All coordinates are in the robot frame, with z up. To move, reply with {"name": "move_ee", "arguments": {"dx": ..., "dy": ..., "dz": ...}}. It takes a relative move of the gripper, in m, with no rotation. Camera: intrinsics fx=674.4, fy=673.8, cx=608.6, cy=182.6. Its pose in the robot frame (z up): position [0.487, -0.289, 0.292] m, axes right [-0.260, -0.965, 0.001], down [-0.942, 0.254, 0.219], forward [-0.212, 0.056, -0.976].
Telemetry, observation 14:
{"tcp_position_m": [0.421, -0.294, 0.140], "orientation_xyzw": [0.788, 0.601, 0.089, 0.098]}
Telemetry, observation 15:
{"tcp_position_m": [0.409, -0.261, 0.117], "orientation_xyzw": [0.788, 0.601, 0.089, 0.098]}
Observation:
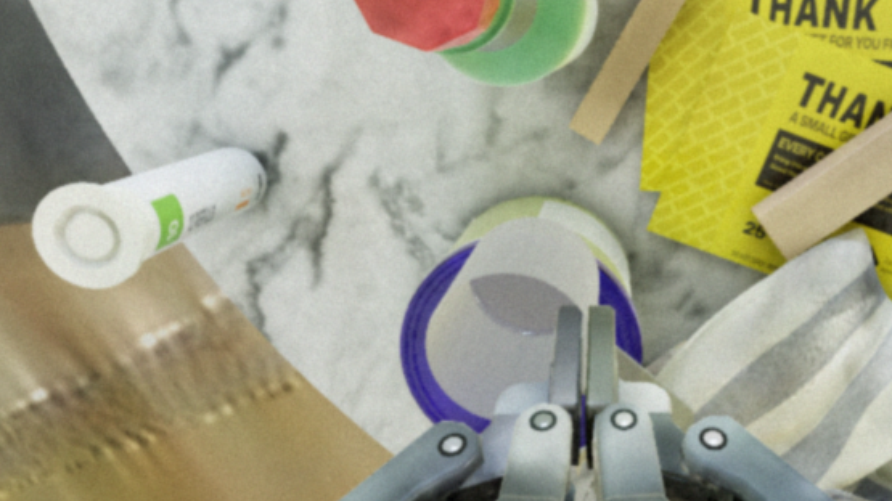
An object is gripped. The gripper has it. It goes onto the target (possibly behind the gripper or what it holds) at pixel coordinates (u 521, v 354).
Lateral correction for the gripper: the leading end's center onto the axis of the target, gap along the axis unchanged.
{"name": "move_ee", "arguments": {"dx": -0.029, "dy": 0.014, "dz": 0.000}}
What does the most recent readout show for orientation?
[0.788, 0.601, 0.089, 0.098]
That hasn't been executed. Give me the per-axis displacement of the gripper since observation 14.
[-0.012, 0.033, -0.023]
